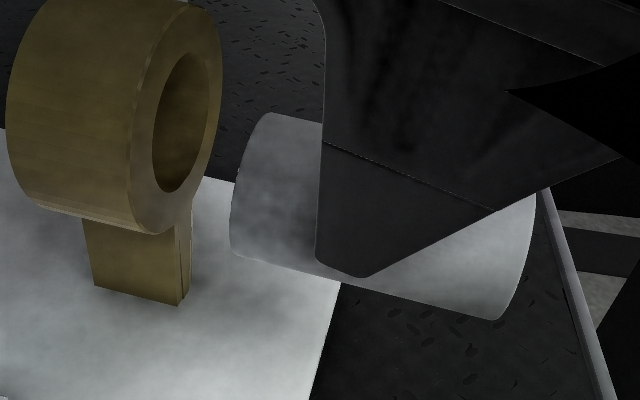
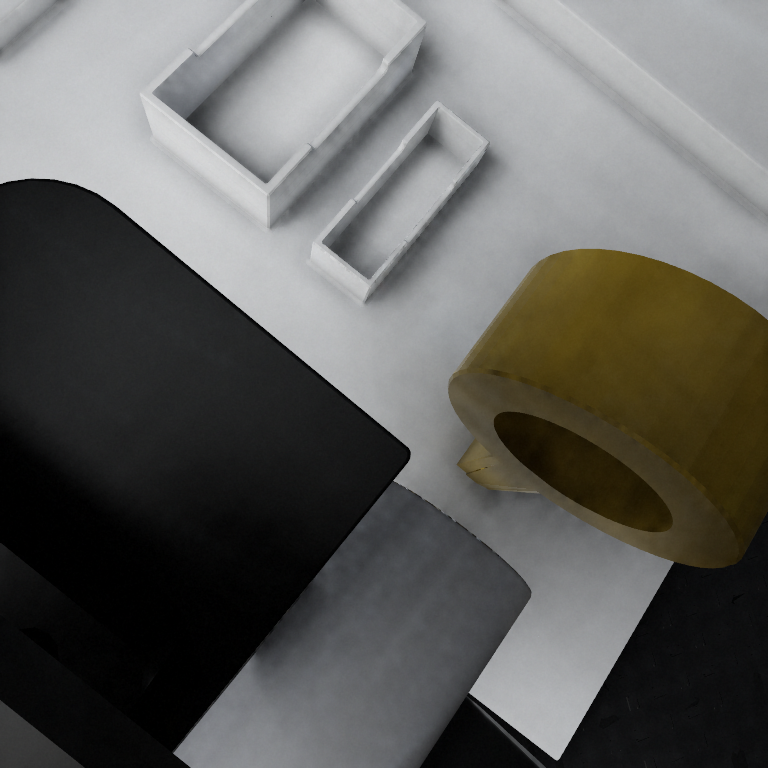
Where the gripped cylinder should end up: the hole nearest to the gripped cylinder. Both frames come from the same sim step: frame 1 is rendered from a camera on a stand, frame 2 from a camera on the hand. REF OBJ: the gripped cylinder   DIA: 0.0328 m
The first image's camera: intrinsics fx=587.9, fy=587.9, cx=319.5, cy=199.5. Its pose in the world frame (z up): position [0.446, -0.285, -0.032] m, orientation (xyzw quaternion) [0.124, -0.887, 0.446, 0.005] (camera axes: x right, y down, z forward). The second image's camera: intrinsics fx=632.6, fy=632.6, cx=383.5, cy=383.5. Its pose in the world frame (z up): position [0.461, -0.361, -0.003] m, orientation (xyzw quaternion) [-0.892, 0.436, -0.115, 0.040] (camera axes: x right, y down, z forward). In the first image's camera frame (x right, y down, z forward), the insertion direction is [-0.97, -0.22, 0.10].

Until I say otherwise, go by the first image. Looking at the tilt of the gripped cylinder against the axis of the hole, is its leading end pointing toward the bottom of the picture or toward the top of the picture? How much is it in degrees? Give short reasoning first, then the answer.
Leading end at (251, 183)
50 mm back along its center line: (471, 236)
If it were straight, that would be at (471, 234)
The difference has a component of 1.9 px toward the bottom of the picture
At about 4.61 px/mm, that's 1.9 / 4.61 = 0.4 mm
Its tail end leans asin(0.4 / 50) = 0° that way
Final answer: 0°
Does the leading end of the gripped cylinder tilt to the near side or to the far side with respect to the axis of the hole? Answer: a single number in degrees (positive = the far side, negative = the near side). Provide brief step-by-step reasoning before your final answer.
Leading end at (251, 183)
50 mm back along its center line: (471, 236)
If it were straight, that would be at (471, 234)
The difference has a component of 0.5 px to the near side
At about 0.77 px/mm, that's 0.5 / 0.77 = 0.6 mm
Its tail end leans asin(0.6 / 50) = 1° that way, so its leading end points to the far side
Final answer: 1
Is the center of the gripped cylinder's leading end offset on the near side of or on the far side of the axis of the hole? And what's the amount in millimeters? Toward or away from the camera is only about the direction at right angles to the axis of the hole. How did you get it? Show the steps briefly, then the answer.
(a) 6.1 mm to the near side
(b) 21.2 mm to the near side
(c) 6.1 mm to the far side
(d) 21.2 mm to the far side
The first image: leading end at (251, 183), hole at (183, 123)
The second image: leading end at (452, 531), hole at (576, 472)
Let g be the gap along the axis, d the offset away from the first image's camera, and s the offset downward in the first image
s ≈ 10.1 mm
In the first image it looks 17.2 mm out along the axis: 0.94 g + 0.34 d - 0.01 s = 17.2
In the second image it looks -11.8 mm across the axis (right is positive): 0.56 d - 0.83 s = -11.8
Solving: g = 20.6 mm, d = -6.1 mm
Final answer: a
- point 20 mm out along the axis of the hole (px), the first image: (263, 141)
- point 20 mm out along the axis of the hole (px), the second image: (513, 569)
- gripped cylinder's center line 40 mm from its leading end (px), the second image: (305, 738)
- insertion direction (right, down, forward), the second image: [0.59, -0.77, 0.24]
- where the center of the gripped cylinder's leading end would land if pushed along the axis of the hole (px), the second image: (517, 436)
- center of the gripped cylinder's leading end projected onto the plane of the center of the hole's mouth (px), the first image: (164, 163)
